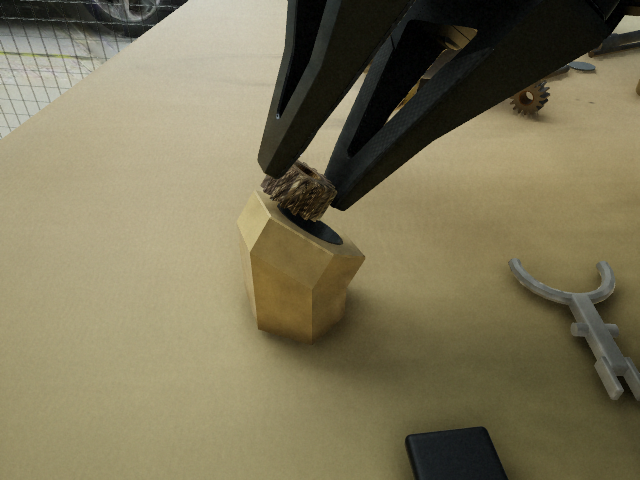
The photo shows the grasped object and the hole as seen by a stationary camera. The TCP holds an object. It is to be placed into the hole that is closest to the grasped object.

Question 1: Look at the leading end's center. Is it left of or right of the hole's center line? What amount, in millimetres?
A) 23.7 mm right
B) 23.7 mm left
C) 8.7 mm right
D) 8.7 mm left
D

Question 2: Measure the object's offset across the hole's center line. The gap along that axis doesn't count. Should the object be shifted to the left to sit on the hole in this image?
No

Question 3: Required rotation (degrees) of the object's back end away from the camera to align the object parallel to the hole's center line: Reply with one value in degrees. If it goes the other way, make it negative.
4

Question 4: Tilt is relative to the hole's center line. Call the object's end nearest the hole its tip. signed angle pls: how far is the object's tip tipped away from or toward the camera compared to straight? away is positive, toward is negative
+4°

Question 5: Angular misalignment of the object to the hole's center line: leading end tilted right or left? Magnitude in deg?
left, 1 degree

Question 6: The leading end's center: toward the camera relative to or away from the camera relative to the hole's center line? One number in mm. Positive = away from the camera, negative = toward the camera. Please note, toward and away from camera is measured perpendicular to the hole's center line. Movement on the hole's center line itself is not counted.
-3.0

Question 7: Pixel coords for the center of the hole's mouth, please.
x=310, y=223

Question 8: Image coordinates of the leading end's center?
x=290, y=201

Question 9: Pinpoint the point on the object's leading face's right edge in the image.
x=320, y=219

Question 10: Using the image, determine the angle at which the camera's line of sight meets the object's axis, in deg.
74 degrees

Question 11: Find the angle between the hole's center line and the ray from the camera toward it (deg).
77 degrees

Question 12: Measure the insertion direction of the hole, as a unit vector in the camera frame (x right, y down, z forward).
[-0.51, 0.83, 0.24]

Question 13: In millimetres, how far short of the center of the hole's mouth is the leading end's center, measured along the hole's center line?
3.4 mm

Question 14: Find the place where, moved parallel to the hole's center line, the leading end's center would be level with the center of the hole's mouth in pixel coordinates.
x=285, y=211
